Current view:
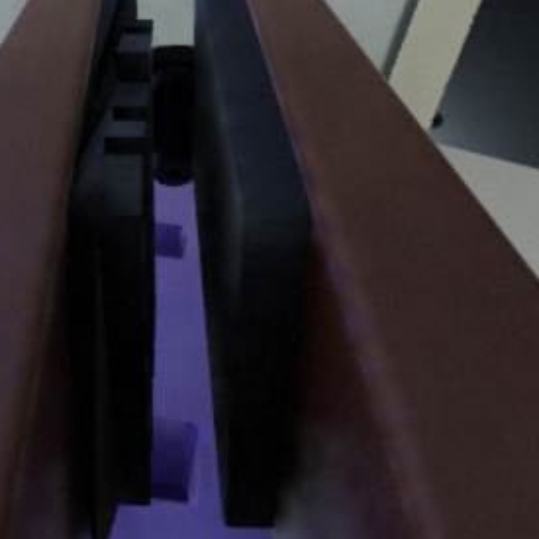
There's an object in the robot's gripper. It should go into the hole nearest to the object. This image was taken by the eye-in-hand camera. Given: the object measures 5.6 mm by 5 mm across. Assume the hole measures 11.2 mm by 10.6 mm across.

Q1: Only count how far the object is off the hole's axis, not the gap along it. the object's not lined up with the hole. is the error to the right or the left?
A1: to the left

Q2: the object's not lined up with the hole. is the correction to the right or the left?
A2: to the right

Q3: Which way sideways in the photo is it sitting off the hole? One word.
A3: left

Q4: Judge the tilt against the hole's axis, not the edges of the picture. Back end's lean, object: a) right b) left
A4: b

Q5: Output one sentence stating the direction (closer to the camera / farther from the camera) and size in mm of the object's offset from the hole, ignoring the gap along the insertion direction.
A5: The object is 5.2 mm farther from the camera.

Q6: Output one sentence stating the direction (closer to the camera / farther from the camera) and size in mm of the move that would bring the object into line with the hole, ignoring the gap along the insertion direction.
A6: Move it 5.2 mm closer to the camera.

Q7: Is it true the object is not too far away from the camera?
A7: No

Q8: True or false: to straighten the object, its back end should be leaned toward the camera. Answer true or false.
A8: false

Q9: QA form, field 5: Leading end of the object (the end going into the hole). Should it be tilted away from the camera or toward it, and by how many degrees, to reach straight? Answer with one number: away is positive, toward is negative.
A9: -25°
